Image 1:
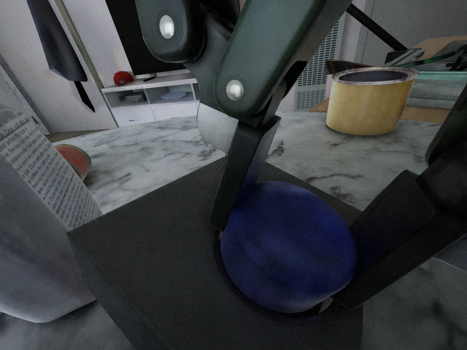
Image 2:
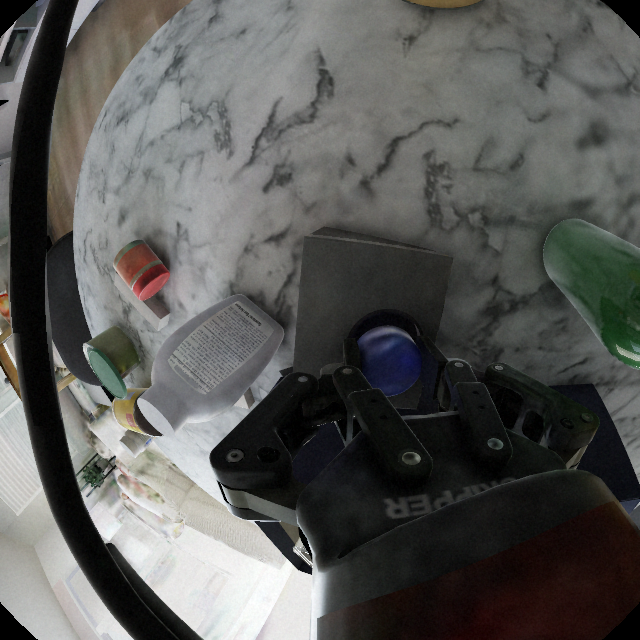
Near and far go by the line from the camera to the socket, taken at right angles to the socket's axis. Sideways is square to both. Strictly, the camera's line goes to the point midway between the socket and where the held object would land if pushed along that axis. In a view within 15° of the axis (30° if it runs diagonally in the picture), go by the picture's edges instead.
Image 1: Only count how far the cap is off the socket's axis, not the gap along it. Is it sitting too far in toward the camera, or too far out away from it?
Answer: Too far in toward the camera
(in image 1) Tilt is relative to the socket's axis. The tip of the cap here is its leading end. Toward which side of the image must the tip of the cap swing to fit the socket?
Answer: Right
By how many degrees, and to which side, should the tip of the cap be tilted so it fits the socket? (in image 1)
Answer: 3° to the right
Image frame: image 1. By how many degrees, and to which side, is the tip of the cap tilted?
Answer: 3° to the left
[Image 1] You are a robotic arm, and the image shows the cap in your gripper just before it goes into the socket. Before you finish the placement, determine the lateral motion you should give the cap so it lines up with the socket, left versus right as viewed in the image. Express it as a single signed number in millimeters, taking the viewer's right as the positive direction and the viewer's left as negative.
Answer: +0.8 mm
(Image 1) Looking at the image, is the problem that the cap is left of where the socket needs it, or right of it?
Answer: It's left of it.
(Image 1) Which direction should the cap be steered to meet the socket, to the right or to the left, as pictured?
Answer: It should be steered to the right.
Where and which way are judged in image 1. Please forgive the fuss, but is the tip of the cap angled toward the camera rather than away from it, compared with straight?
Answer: No
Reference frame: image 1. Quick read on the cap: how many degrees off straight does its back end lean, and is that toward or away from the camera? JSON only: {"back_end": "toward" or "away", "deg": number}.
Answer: {"back_end": "toward", "deg": 3}
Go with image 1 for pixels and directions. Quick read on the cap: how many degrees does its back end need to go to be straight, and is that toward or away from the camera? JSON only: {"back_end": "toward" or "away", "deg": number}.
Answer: {"back_end": "away", "deg": 3}
